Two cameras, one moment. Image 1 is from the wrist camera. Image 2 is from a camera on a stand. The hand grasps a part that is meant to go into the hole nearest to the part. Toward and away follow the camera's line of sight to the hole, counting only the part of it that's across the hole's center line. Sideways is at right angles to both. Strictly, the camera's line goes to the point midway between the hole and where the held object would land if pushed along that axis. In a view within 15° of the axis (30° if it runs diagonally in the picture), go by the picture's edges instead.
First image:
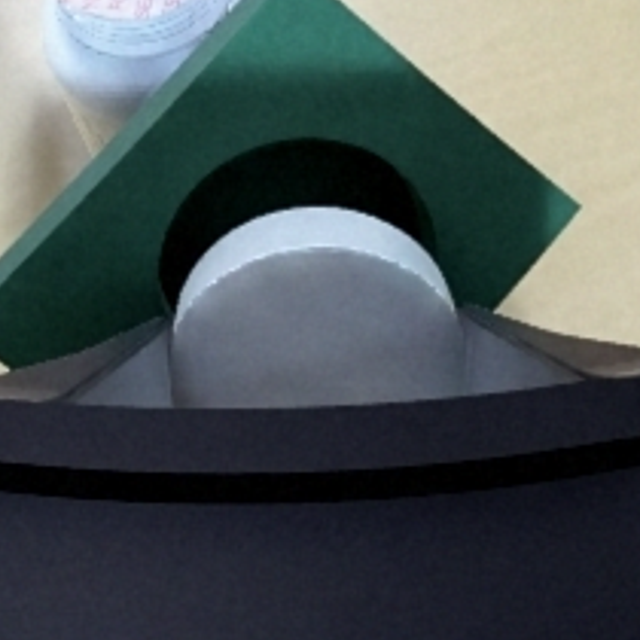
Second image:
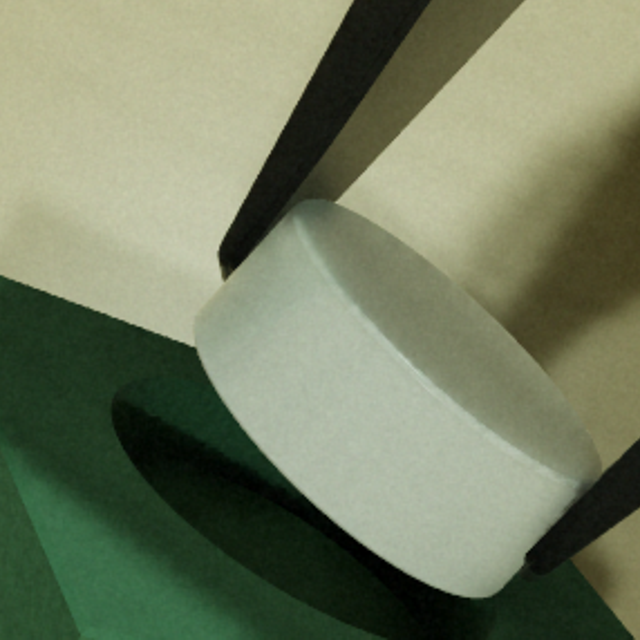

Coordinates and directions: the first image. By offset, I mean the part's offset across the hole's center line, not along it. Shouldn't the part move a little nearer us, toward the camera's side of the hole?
Yes
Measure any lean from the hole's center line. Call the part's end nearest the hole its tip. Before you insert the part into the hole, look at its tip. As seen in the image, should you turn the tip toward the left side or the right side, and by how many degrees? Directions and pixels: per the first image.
The left side, 10 degrees
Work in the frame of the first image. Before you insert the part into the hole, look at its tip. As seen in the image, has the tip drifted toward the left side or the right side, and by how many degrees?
The right side, 10 degrees
